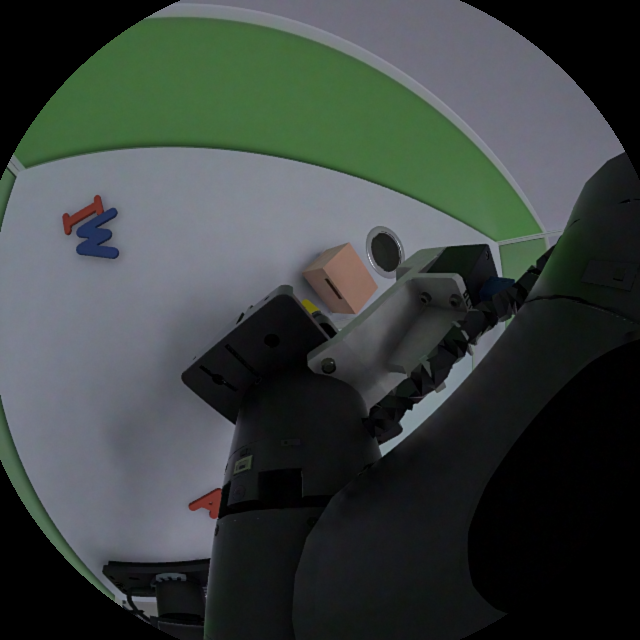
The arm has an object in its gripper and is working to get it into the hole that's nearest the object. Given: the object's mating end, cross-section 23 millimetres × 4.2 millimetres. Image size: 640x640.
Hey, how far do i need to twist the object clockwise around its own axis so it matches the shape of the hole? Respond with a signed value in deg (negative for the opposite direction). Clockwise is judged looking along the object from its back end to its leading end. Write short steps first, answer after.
Across its leading end, its midline runs from (306, 298) to (325, 315)
Matched to the hole, that would run from (308, 297) to (322, 315)
So it's rolled about 27° anticlockwise
Answer: +27
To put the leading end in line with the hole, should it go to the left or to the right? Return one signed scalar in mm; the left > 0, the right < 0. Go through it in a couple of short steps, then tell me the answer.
Leading end at (315, 306), hole at (333, 289)
Gap along the axis ≈ 23.7 mm
Pushed straight in, it lands at (332, 288)
Its miss has a component of 0.9 px to the left
Scale that way ≈ 1.14 px/mm
Offset = 0.9 / 1.14 = 0.8 mm
Answer: -0.8
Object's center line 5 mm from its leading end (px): (311, 310)
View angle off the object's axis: 68 degrees
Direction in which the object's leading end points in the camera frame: [0.63, -0.70, 0.35]
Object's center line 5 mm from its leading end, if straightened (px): (312, 310)
